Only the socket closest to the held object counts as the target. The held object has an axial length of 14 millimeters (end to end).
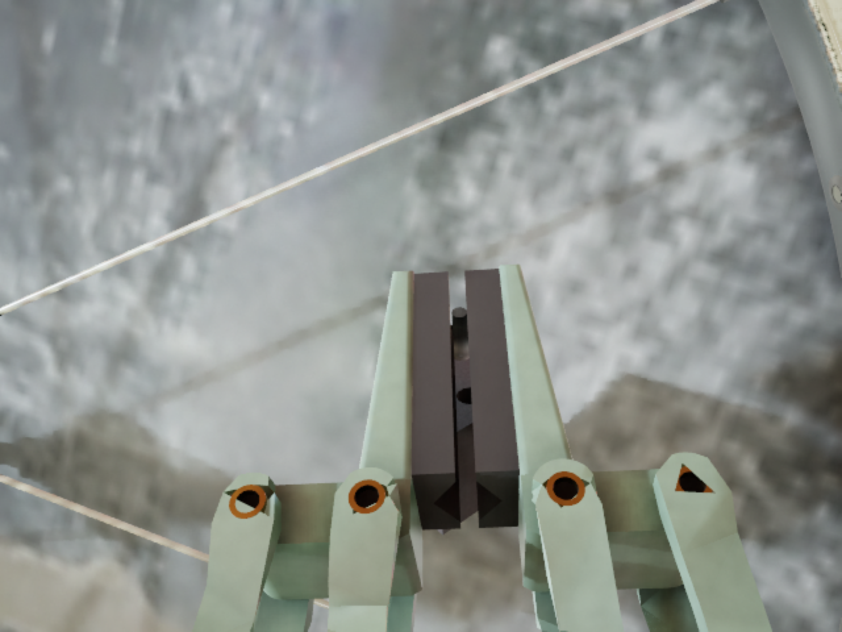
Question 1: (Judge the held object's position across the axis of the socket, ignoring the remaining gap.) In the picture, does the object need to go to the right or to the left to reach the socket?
It needs to go to the right.
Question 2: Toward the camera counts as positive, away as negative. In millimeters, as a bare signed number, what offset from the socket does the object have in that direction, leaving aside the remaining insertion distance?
-2.3
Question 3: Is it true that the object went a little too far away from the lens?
Yes
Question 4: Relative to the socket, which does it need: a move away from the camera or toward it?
toward
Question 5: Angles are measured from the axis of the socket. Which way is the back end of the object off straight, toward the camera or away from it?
Toward the camera, by 13°.
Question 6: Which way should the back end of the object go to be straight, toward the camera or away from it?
Away from the camera, by 13°.
